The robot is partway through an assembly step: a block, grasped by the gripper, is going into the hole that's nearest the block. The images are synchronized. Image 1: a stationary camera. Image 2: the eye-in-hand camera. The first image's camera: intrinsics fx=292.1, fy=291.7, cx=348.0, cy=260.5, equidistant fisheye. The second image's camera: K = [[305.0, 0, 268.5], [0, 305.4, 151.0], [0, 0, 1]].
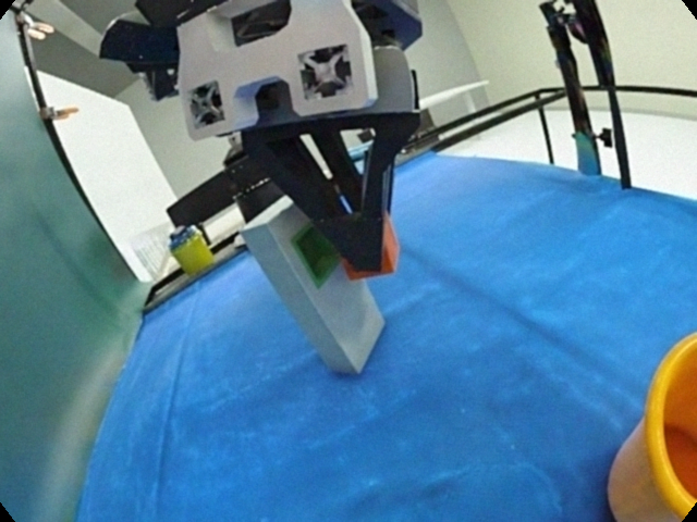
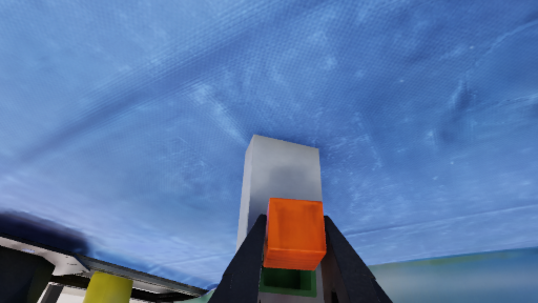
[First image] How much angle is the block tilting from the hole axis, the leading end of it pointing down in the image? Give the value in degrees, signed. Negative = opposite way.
3
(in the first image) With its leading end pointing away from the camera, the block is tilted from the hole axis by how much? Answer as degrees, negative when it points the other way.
-13
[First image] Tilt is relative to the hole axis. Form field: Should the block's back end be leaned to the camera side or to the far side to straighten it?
The back end should be leaned 13° to the camera side.
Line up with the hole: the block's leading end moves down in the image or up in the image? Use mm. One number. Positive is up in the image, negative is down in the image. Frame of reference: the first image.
2.4
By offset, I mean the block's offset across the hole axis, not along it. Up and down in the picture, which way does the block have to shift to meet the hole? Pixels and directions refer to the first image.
Up
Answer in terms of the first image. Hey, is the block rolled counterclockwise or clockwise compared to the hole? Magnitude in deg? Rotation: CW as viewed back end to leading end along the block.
Clockwise, 1°
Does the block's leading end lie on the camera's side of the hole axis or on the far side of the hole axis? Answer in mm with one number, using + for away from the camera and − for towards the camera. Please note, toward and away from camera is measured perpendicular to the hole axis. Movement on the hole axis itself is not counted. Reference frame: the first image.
6.4
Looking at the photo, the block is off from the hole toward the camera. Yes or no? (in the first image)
No
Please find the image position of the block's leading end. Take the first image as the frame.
(347, 249)
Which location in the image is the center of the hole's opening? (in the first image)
(319, 249)
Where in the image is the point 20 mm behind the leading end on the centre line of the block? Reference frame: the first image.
(382, 241)
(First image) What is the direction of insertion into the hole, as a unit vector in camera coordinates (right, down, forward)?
[-0.81, 0.10, 0.57]
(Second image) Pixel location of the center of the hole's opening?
(287, 262)
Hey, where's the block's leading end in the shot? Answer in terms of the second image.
(288, 244)
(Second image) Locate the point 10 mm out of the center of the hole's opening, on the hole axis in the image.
(294, 257)
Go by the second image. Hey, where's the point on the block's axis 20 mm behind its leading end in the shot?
(295, 227)
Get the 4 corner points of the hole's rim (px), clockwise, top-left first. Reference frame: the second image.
(265, 235), (309, 241), (311, 290), (263, 285)
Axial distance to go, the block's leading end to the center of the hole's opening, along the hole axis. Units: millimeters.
13.5 mm
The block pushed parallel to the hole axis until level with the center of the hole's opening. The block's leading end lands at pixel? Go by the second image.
(280, 251)
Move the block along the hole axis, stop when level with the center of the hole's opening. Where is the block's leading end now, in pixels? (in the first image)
(327, 252)
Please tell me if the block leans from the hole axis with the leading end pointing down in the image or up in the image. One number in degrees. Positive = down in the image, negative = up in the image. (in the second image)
4
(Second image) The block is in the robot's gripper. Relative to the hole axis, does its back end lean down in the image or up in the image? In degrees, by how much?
Up, 4°
